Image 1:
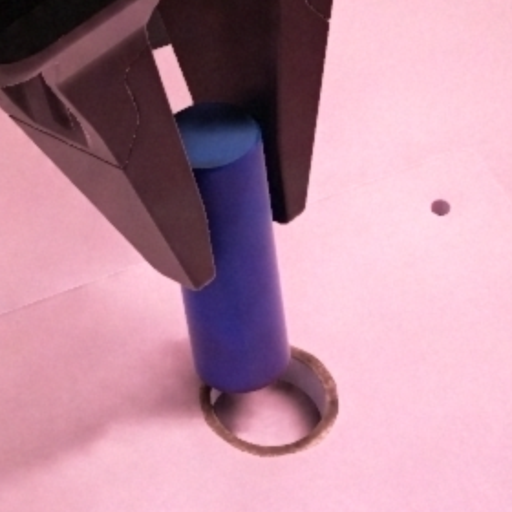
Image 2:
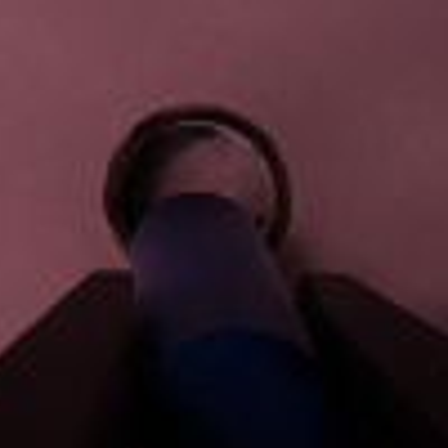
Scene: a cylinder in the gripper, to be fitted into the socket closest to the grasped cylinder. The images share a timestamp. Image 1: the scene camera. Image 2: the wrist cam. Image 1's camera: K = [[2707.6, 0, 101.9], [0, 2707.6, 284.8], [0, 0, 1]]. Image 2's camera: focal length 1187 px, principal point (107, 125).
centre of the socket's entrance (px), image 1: (268, 397)
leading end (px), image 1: (242, 359)
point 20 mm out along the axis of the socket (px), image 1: (276, 327)
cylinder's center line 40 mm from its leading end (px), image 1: (214, 179)
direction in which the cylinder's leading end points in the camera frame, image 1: [0.14, 0.70, 0.70]
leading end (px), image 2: (197, 255)
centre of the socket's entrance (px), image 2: (198, 198)
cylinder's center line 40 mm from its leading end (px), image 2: (226, 385)
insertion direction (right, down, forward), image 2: [0.02, 0.07, 1.00]
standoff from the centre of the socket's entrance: 3 mm
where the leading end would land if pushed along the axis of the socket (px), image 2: (195, 254)
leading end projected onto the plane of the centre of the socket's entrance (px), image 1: (240, 370)
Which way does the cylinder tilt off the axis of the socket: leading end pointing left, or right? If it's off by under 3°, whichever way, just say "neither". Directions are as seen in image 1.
right
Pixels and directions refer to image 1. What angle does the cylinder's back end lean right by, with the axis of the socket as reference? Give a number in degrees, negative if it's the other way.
-10.0
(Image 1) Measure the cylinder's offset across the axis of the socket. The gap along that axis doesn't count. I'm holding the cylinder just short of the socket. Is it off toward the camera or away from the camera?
It's off away from the camera.
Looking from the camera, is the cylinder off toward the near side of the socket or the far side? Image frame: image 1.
Far side
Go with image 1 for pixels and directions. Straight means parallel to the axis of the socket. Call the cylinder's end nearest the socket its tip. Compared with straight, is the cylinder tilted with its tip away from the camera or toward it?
It's tilted with its tip toward the camera.
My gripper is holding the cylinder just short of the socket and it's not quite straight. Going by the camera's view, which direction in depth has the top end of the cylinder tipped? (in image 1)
Away from the camera
